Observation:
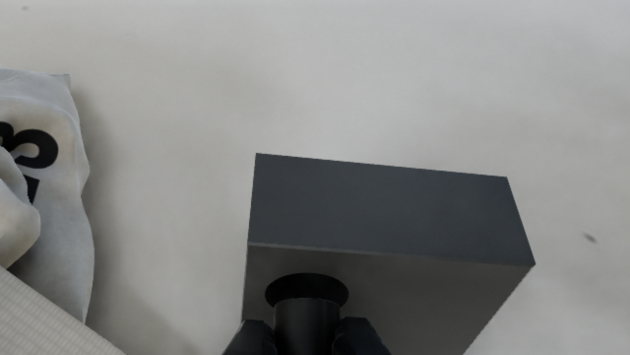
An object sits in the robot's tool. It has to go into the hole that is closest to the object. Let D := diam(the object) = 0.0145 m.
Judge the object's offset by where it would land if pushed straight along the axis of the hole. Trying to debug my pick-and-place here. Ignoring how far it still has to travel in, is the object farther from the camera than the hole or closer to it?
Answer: Closer

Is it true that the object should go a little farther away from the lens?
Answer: Yes

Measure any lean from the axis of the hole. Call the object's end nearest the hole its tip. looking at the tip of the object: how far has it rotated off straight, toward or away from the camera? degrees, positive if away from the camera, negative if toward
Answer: -14°

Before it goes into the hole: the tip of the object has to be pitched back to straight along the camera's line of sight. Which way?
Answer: Away from the lens
